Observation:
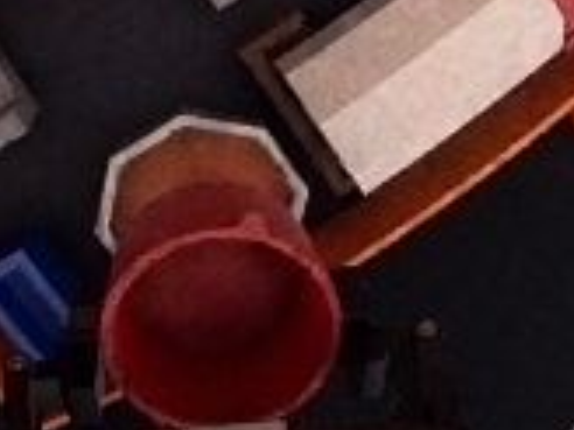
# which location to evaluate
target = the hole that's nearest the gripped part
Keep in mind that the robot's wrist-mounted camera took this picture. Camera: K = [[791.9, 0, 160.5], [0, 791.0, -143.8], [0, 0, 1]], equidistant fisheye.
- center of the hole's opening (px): (202, 214)
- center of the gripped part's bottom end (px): (213, 272)
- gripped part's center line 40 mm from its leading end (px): (221, 333)
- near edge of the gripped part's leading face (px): (199, 181)

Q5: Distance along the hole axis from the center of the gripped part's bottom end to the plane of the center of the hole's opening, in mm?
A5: Unclear from this far: probably 18 to 45 mm. A closer look would settle it.
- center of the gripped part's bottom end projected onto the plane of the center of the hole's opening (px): (204, 215)

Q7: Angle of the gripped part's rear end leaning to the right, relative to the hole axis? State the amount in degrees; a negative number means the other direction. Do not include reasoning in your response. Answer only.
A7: -1

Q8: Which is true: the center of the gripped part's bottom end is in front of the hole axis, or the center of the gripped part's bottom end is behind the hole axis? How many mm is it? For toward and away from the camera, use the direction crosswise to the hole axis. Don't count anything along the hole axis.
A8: behind, 1 mm

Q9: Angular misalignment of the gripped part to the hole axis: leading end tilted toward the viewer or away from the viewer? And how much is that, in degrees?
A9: away, 6°
